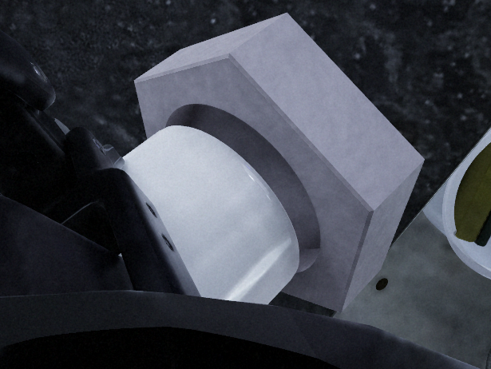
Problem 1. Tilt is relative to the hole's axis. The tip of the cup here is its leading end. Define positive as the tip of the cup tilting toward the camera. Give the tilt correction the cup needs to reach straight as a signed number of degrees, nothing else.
-3
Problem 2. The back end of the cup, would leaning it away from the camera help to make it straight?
No
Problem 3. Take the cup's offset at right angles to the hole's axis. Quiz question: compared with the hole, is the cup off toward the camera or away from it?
Away from it
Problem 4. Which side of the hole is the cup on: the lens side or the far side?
the far side
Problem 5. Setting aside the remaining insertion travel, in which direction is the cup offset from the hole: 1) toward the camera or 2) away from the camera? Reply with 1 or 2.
2
